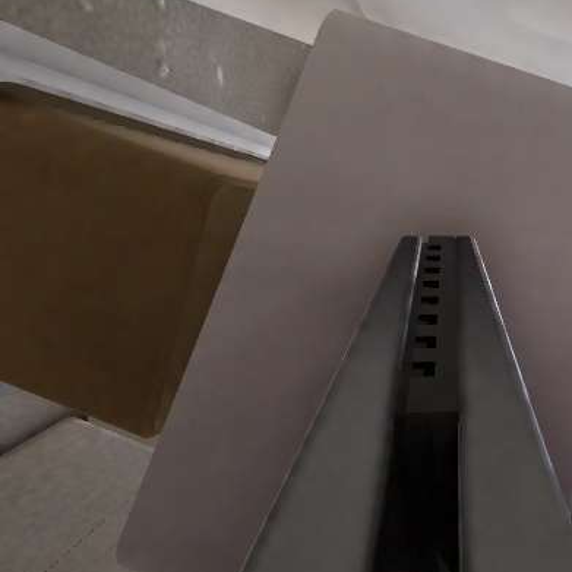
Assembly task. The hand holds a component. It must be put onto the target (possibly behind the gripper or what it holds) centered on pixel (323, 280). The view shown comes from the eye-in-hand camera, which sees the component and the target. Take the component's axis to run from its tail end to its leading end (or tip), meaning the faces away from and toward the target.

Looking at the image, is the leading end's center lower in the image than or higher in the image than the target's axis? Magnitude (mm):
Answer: 0.7 mm higher

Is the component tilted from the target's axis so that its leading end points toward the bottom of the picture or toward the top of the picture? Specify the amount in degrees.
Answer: 1° down

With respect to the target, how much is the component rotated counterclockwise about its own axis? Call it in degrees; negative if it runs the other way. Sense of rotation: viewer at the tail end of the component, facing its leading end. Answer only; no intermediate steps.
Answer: -12

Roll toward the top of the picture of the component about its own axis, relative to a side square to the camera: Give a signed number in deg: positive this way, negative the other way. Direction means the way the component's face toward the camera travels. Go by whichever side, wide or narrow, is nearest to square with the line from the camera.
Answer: -3

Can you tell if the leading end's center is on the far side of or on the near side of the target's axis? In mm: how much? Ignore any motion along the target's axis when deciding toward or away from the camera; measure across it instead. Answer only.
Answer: 15.8 mm to the near side

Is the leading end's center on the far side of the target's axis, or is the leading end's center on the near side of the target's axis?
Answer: near side

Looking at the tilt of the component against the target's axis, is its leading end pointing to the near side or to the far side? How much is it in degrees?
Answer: 1° to the far side

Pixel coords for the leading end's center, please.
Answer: (374, 298)

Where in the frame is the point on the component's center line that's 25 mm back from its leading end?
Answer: (425, 316)

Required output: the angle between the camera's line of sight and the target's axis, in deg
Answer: 70

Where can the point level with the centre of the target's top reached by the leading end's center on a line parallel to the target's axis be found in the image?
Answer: (312, 274)

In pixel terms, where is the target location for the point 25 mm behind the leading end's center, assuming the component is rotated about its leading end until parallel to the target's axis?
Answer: (425, 317)

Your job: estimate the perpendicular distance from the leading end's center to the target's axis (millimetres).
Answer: 15.8
